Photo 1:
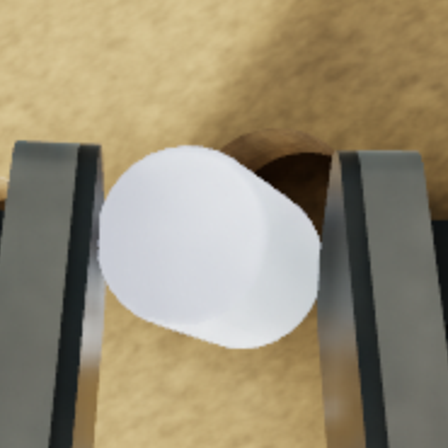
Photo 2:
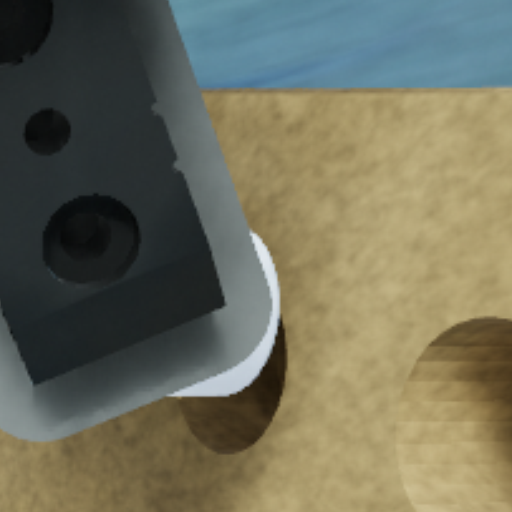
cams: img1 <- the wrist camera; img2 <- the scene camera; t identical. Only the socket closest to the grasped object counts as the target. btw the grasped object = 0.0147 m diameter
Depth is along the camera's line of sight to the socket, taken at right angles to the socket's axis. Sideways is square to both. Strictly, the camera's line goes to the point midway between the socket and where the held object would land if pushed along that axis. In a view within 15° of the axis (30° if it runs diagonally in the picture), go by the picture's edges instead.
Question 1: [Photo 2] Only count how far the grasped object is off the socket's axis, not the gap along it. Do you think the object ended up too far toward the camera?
Yes
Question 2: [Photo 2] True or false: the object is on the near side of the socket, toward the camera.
True
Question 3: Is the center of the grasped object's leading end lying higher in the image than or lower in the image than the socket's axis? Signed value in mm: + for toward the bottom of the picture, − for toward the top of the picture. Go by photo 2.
-4.5
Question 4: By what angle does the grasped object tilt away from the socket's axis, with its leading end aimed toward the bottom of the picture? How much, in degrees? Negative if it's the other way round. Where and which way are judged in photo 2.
-0.3
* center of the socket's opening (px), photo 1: (272,215)
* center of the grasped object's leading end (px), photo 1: (246,268)
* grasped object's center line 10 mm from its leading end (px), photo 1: (213,251)
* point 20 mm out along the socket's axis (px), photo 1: (205,175)
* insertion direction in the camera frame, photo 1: [0.24, 0.12, 0.96]
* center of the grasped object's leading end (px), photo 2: (228,310)
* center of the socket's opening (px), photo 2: (226,361)
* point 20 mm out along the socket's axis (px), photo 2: (21,361)
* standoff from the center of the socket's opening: 2.1 mm
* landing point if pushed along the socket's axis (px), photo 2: (250,310)
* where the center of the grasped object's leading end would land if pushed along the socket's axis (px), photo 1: (252,271)
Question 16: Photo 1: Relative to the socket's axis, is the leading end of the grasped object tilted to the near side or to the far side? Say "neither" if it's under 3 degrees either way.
neither
